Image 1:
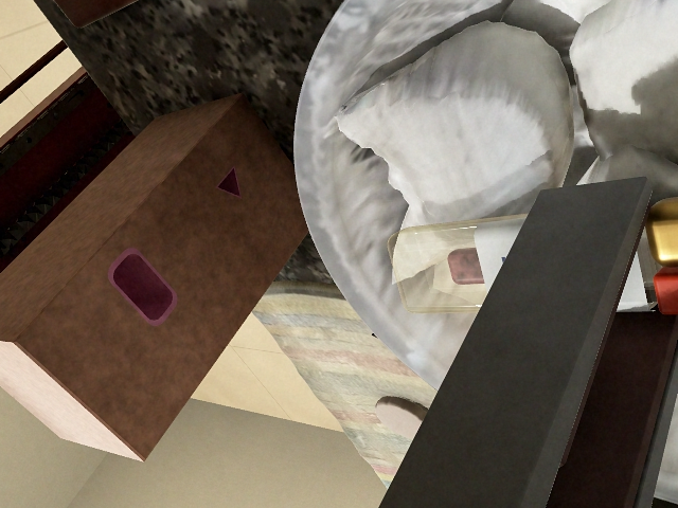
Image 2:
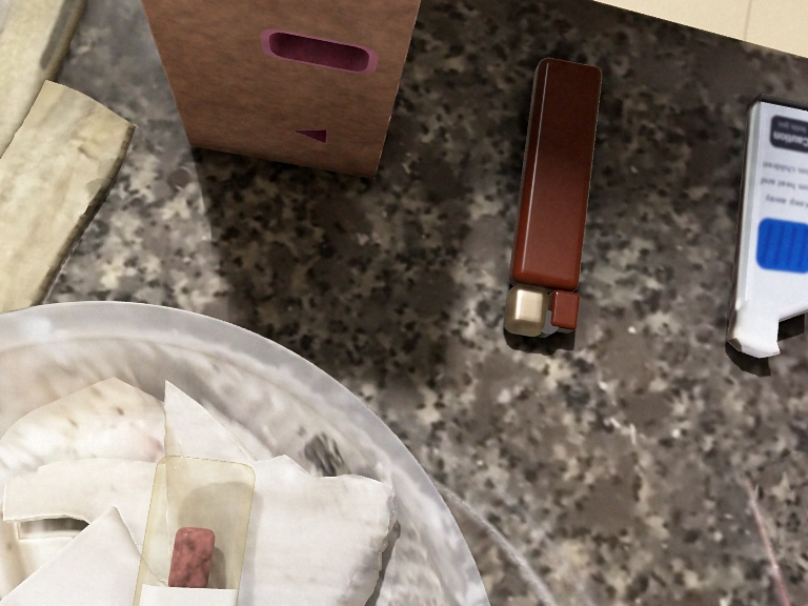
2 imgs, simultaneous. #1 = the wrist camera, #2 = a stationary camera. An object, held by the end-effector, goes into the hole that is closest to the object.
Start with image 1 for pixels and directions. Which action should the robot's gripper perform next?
Twist the object 26 degrees counterclockwise, as seen from its tail end. Move the object 3.3 mm toward the bottom of the picture and 14.8 mm to the near side. Then push it straight in.
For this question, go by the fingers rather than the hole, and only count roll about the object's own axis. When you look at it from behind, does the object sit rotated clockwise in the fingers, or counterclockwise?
clockwise
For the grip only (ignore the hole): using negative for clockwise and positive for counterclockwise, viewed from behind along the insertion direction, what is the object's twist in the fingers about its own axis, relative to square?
-27°
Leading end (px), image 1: [402, 270]
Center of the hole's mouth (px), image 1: [143, 287]
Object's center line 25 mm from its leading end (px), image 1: [493, 265]
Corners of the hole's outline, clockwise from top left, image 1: [133, 248], [176, 297], [154, 324], [108, 276]
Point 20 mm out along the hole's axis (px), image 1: [182, 287]
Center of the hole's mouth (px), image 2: [319, 52]
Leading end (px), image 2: [208, 459]
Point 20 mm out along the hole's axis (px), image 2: [303, 138]
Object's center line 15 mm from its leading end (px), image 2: [196, 532]
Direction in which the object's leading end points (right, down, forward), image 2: [0.12, -0.98, 0.18]
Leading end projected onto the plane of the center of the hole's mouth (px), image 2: [282, 71]
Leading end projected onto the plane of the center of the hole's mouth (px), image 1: [184, 276]
